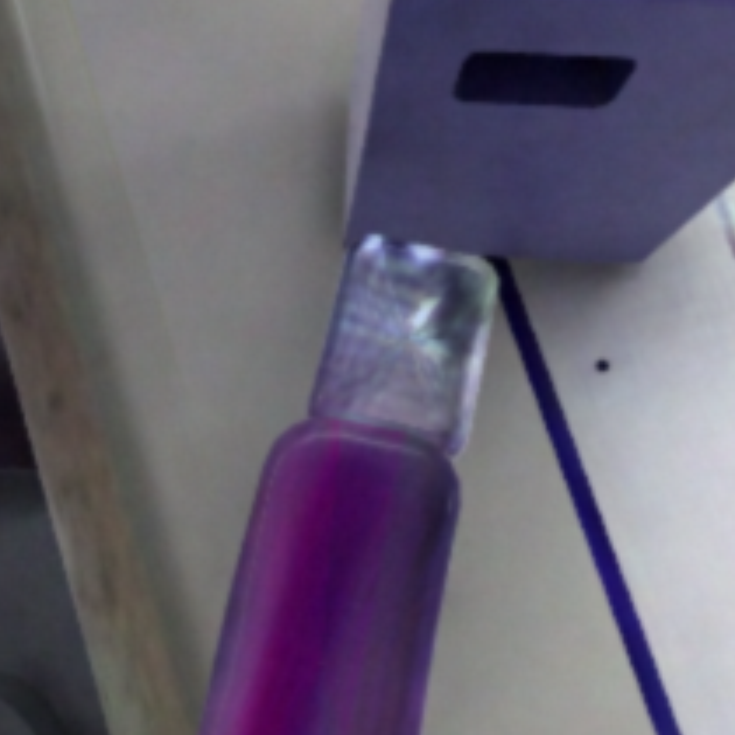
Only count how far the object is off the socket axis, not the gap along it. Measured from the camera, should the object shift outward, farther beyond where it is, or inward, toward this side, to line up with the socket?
Inward
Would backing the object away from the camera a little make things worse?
Yes
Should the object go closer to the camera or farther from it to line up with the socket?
Closer
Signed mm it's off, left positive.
17.3 mm
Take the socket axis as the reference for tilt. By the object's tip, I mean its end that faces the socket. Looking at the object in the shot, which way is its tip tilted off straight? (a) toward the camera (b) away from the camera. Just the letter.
b
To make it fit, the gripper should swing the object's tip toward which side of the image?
Left
